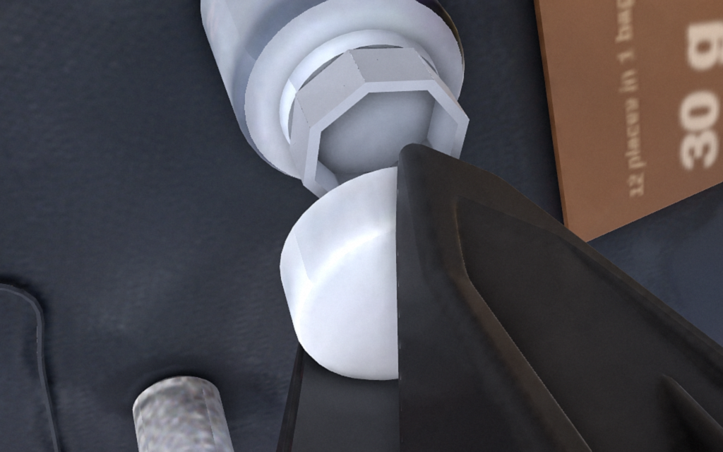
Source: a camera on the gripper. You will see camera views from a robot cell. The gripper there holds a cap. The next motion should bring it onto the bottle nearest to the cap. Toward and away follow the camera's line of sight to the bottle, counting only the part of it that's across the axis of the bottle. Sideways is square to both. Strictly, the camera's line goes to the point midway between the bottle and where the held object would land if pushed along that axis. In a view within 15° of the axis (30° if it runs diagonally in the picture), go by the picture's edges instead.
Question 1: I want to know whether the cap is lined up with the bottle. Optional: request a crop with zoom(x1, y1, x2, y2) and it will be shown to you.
zoom(100, 0, 530, 430)
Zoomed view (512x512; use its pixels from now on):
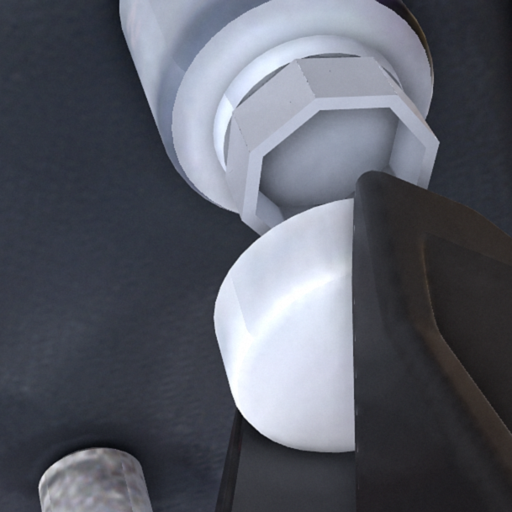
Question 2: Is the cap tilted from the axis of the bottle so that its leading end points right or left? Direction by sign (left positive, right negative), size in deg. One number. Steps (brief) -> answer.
Leading end at [341, 290]
10 mm back along its center line: [368, 360]
If it were straight, that would be at [372, 359]
The difference has a component of 4.2 px left
At about 10.37 px/mm, that's 4.2 / 10.37 = 0.4 mm
Its back end leans asin(0.4 / 10) = 2° that way, so its leading end points right
Answer: -2
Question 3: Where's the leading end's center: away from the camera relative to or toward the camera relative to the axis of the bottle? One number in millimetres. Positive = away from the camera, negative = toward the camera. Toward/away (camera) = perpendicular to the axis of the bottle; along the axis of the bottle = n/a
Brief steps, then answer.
Leading end at [341, 290], bottle at [340, 181]
Gap along the axis ≈ 7.7 mm
Pushed straight on, it lands at [319, 242]
Its miss has a component of 45.6 px away from the camera
Scale that way ≈ 6.89 px/mm
Offset = 45.6 / 6.89 = 6.6 mm
Answer: 6.6
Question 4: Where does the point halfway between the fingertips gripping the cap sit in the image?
[360, 299]
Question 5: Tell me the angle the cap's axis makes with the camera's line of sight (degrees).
47
